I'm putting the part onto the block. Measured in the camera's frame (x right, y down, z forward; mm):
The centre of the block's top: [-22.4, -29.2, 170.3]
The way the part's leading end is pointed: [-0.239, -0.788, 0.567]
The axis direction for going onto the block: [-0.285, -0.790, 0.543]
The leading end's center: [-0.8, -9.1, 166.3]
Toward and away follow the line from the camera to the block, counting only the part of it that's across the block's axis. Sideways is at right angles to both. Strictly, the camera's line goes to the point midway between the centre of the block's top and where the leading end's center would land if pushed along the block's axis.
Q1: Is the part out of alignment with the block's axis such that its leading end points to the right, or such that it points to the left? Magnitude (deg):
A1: right, 2°
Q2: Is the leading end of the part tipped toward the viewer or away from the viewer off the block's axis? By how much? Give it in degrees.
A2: away, 2°
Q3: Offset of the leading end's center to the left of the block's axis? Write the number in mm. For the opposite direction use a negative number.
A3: -13.9
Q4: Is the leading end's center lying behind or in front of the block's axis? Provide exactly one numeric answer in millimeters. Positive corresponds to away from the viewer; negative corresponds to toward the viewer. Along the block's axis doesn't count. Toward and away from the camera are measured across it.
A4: 10.4
